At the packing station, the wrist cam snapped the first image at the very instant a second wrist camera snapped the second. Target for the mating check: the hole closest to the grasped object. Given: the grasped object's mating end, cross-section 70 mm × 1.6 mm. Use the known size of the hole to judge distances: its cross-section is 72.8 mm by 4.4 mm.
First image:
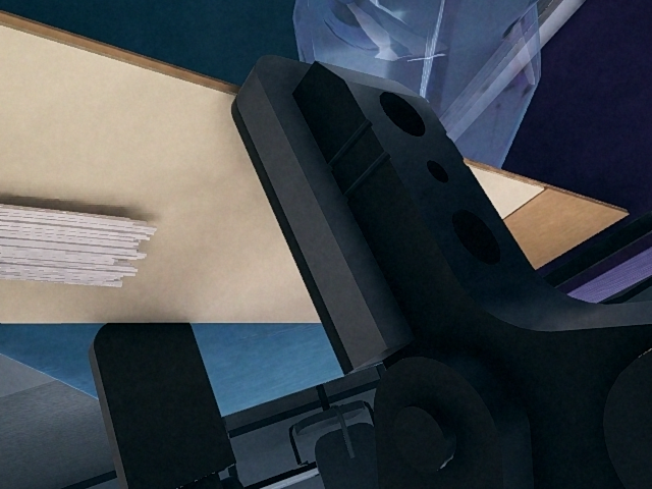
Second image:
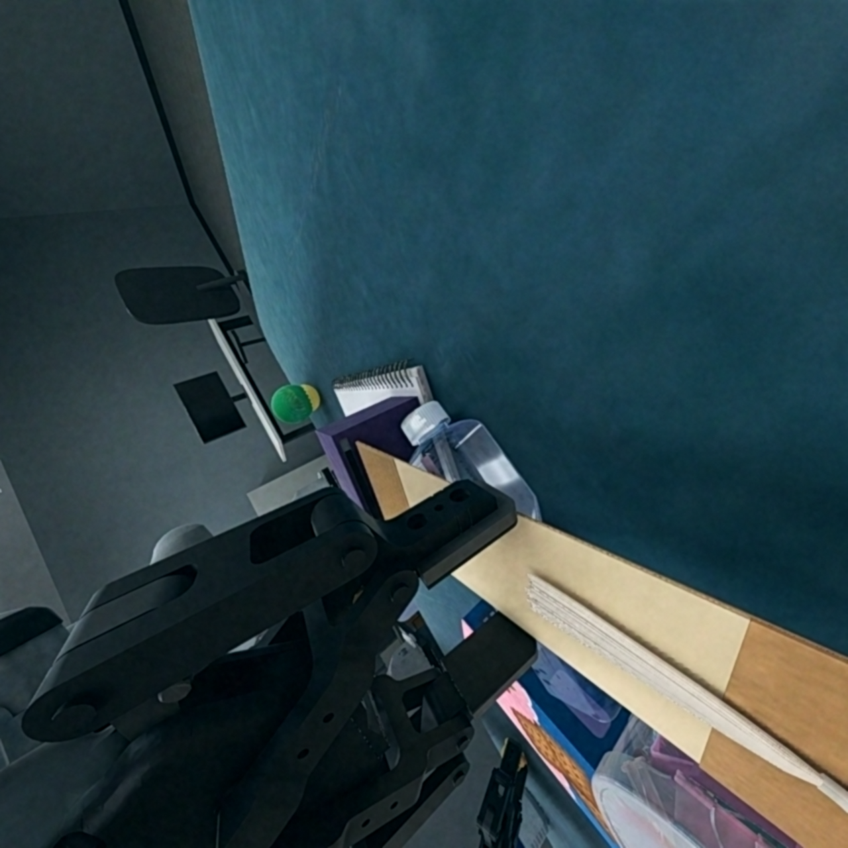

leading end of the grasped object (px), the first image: x=523, y=274
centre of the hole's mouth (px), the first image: x=572, y=268
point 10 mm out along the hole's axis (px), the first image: x=553, y=270
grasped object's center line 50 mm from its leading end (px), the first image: x=416, y=262
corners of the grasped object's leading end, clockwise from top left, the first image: x=444, y=319, x=627, y=209, x=630, y=214, x=445, y=323
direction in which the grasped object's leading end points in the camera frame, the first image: [0.79, 0.10, 0.61]
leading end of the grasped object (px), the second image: x=373, y=486
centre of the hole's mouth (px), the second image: x=367, y=496
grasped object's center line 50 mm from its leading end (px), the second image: x=420, y=517
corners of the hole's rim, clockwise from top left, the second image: x=344, y=451, x=350, y=448, x=388, y=537, x=383, y=540
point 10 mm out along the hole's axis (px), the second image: x=373, y=500
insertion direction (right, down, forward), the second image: [-0.53, -0.07, 0.84]
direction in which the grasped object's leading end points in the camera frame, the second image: [-0.64, -0.18, 0.75]
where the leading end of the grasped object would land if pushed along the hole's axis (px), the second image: x=367, y=482
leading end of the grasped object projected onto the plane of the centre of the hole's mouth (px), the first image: x=543, y=272
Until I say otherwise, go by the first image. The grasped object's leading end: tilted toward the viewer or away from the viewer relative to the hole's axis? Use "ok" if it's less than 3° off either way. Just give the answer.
away
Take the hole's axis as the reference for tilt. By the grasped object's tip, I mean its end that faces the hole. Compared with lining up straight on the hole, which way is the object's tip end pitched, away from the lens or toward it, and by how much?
Away from the lens, 7.0°
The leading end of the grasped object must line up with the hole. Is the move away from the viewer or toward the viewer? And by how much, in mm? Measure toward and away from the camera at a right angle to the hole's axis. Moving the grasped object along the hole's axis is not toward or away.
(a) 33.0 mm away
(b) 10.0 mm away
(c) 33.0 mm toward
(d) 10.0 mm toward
d
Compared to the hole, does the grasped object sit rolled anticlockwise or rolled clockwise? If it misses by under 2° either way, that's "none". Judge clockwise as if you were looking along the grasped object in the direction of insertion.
none
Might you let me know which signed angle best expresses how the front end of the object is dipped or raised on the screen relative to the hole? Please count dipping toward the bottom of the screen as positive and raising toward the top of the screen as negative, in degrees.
+7.8°
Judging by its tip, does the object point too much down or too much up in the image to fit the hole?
down
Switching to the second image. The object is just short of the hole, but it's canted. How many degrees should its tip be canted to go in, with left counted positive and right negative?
-7.9°
